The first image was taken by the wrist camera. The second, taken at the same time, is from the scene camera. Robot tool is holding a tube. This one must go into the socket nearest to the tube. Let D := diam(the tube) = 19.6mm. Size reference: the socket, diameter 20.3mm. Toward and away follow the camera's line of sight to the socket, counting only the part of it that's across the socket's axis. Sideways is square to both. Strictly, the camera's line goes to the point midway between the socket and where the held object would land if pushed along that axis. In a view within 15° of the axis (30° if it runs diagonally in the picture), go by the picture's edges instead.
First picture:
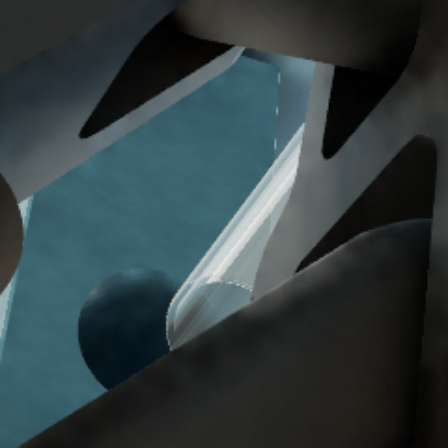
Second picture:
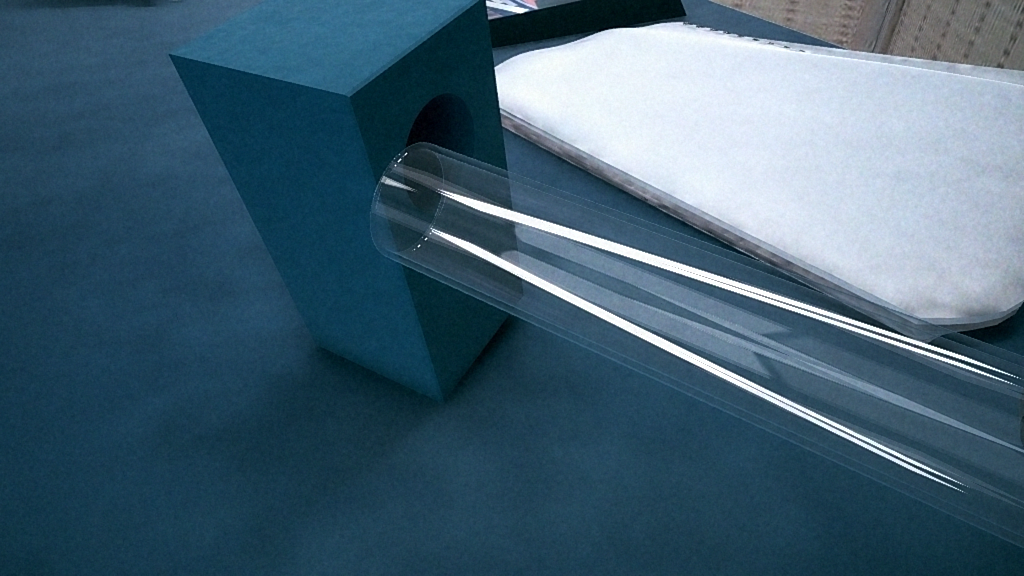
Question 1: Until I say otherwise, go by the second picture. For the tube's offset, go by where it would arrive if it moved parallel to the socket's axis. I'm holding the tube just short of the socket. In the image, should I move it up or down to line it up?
up

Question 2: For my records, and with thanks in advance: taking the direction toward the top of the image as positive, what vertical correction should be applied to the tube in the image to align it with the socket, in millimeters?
+8.8 mm

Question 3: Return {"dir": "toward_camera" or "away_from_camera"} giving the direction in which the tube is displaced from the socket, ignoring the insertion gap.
{"dir": "toward_camera"}

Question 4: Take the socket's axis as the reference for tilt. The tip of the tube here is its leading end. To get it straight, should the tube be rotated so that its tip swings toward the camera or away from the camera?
Away from the camera

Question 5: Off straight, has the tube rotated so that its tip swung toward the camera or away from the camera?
Toward the camera

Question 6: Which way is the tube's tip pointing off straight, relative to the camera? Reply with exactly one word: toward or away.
toward

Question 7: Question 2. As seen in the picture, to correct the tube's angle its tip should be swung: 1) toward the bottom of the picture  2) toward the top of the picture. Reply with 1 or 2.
1

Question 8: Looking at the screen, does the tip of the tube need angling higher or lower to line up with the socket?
Lower
